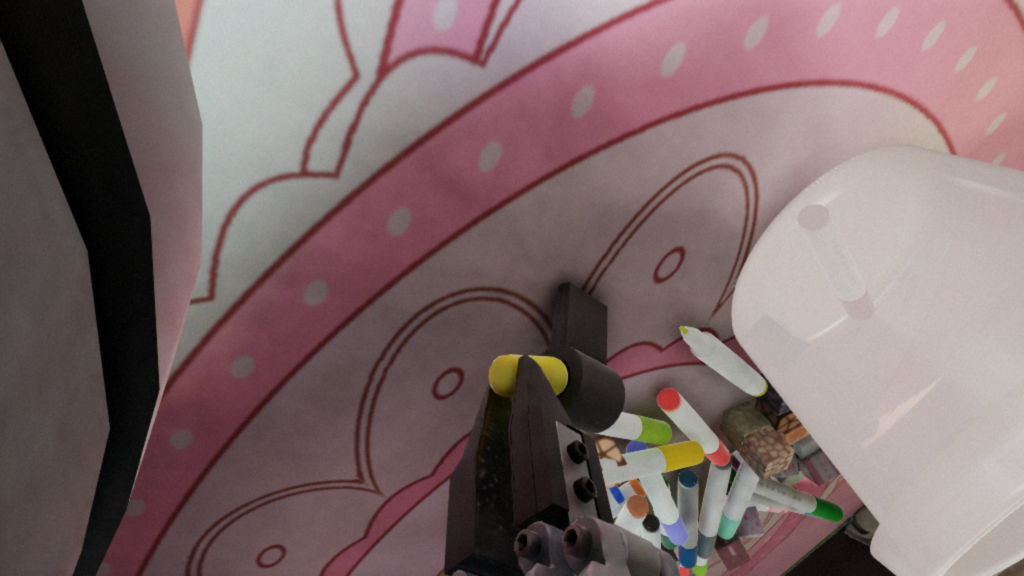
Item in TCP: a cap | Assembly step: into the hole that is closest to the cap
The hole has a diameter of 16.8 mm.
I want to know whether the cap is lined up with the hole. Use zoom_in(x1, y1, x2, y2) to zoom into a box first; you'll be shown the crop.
zoom_in(470, 280, 620, 430)
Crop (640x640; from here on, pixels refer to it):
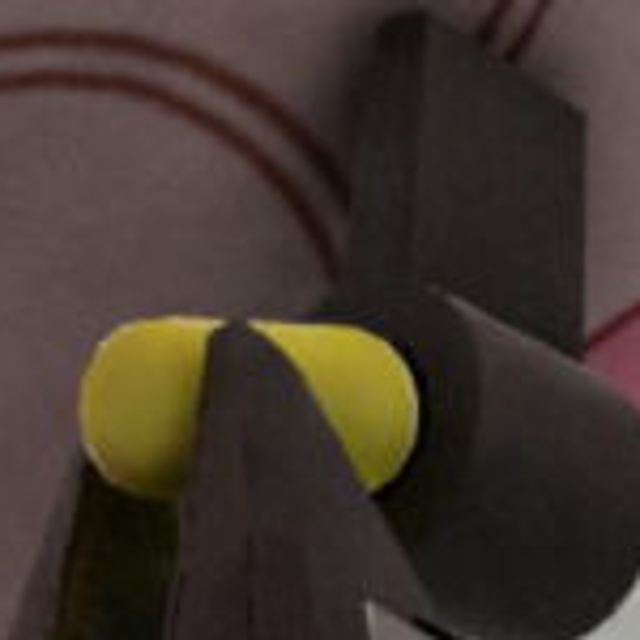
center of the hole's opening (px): [355, 424]
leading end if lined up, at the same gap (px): [312, 405]
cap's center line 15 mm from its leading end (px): [243, 409]
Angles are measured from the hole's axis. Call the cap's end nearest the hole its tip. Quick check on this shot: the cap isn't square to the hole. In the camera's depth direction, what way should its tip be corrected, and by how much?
Toward the camera, 13°
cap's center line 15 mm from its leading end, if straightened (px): [230, 357]
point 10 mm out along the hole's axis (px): [281, 390]
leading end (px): [348, 411]
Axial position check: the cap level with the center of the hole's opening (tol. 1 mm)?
no
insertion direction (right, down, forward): [0.70, 0.41, 0.59]
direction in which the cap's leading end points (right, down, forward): [0.63, 0.15, 0.76]
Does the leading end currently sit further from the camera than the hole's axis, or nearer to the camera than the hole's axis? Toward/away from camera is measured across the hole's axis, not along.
nearer
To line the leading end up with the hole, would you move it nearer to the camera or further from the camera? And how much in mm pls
4.4 mm further
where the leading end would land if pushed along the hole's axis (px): [391, 431]
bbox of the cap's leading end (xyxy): [282, 328, 418, 495]
